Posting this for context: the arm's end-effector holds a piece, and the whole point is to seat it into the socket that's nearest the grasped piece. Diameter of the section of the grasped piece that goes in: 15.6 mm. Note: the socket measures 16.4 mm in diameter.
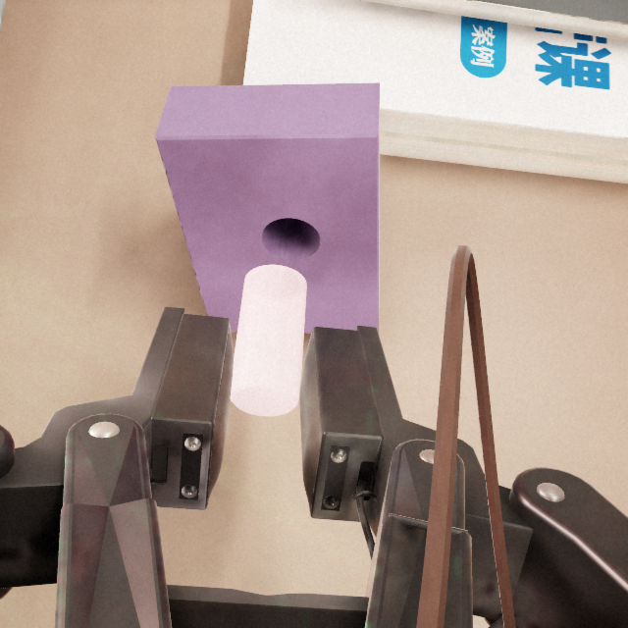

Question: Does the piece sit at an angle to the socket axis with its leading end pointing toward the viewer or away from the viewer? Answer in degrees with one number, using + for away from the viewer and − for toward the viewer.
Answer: -5

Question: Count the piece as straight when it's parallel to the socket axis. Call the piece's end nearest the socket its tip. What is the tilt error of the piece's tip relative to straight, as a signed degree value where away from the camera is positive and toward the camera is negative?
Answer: -5°

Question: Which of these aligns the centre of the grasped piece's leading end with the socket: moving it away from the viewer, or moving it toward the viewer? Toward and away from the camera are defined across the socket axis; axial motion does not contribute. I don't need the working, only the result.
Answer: away

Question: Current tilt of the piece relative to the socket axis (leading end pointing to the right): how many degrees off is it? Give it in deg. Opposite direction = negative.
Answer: -2

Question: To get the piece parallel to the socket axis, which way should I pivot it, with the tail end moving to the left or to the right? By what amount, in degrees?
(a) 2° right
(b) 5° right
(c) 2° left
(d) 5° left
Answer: c

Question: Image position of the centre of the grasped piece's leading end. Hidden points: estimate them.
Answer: x=275, y=283

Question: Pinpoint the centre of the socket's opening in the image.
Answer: x=291, y=239

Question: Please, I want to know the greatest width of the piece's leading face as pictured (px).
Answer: 62 px

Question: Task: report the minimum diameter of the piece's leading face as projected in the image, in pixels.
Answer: 36 px

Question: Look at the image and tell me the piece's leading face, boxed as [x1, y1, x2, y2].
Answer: [244, 264, 306, 301]

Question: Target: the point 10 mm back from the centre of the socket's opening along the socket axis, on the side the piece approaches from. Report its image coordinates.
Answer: x=287, y=266

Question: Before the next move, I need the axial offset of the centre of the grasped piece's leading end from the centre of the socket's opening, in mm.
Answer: 24.7 mm

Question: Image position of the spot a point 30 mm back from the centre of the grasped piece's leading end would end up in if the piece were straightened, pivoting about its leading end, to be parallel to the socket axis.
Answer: x=261, y=385

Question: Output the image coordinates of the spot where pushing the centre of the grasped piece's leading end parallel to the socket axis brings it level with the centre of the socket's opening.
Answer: x=285, y=213

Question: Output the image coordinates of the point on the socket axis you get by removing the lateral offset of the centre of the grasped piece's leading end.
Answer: x=282, y=308
